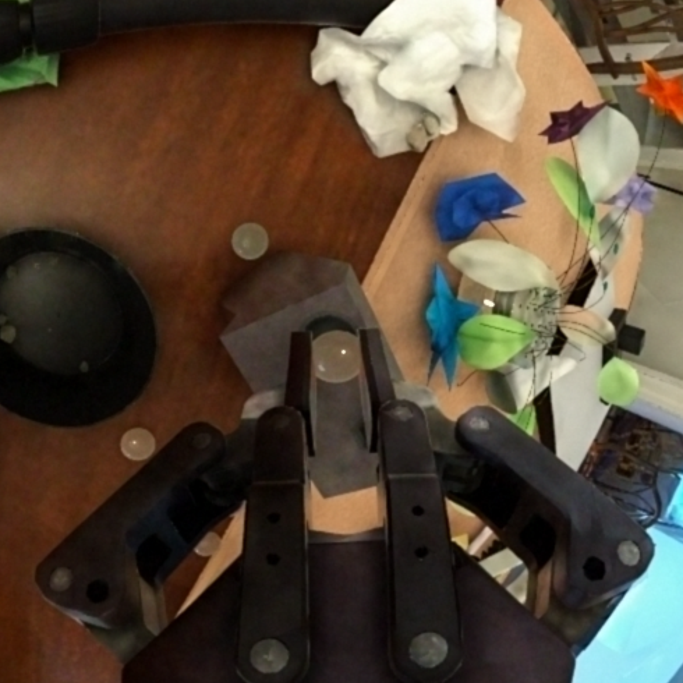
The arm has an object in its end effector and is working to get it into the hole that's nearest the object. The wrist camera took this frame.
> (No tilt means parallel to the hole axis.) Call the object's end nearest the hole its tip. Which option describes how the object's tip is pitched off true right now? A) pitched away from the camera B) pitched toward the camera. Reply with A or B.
B

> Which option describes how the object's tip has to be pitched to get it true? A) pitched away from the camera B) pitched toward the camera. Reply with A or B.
A

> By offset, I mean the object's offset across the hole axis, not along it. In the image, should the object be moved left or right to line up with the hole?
Left

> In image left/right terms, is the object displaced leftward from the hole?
No

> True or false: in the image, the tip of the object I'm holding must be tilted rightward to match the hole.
True

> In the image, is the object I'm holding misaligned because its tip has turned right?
No

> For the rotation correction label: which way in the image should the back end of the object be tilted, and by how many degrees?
Left, 9.7°

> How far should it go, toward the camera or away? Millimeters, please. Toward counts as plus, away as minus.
-7.3 mm
